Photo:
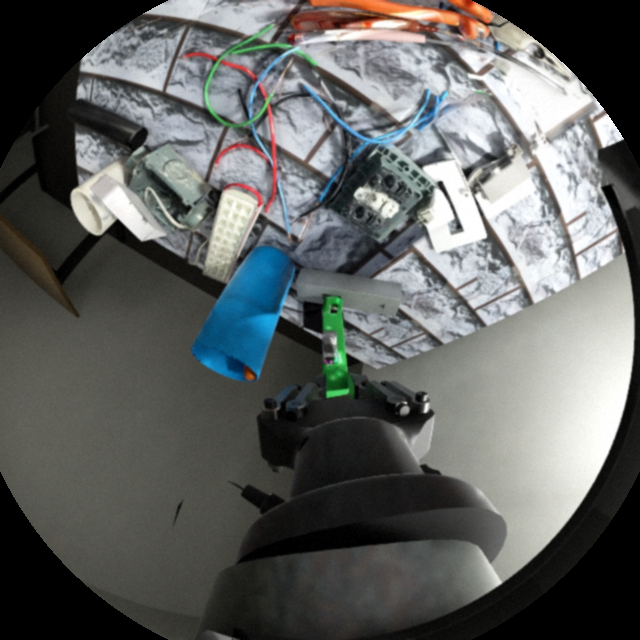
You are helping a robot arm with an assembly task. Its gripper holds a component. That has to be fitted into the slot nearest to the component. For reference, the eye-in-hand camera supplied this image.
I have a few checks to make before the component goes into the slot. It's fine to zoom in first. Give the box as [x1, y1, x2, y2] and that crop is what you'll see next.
[270, 270, 380, 380]
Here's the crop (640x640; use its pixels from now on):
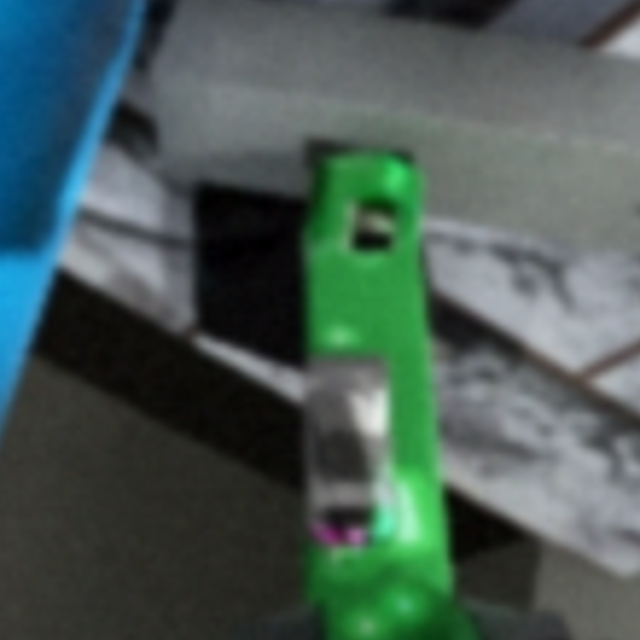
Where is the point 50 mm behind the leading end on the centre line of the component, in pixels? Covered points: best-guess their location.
(365, 309)
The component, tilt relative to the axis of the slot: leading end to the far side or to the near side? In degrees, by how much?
Far side, 16°
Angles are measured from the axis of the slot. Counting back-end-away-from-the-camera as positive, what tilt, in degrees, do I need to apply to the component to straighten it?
16 degrees
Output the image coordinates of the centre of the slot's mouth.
(356, 161)
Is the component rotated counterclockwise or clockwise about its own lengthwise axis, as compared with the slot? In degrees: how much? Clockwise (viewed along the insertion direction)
Counterclockwise, 2°
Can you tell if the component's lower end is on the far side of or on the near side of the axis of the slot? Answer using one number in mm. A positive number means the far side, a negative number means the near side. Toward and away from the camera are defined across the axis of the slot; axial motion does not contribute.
-3.3
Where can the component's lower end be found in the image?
(364, 168)
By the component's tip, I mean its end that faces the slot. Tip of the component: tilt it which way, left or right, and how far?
8° to the right
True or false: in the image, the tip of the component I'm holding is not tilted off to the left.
False
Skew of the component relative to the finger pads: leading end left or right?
Right
